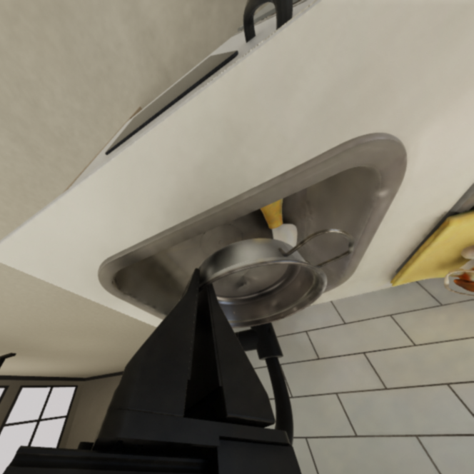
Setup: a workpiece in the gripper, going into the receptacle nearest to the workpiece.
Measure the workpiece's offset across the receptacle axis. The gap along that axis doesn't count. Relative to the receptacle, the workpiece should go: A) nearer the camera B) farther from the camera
B

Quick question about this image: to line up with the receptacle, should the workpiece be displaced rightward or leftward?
It should be displaced leftward.

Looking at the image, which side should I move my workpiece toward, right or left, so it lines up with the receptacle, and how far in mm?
Left, 10.5 mm
